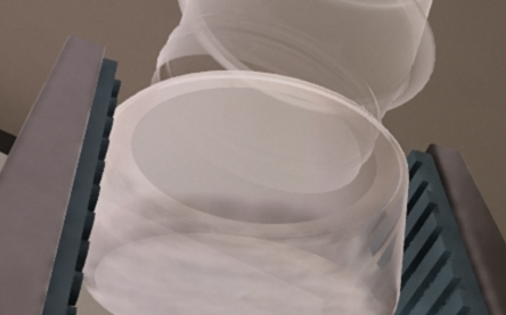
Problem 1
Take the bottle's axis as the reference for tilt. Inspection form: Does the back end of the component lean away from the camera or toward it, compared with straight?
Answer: The back end leans 7° toward the camera.
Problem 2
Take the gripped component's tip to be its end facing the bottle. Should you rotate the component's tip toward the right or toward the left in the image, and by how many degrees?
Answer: Toward the right, 14°
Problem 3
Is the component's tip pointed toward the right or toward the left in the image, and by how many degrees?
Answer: Toward the left, 14°
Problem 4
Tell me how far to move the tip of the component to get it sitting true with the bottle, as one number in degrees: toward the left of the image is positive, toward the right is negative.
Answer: -14°
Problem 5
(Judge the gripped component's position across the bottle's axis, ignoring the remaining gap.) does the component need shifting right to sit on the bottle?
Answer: no
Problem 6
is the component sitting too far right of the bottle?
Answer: yes
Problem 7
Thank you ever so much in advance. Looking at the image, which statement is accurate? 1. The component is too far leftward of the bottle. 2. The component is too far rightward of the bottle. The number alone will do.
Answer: 2
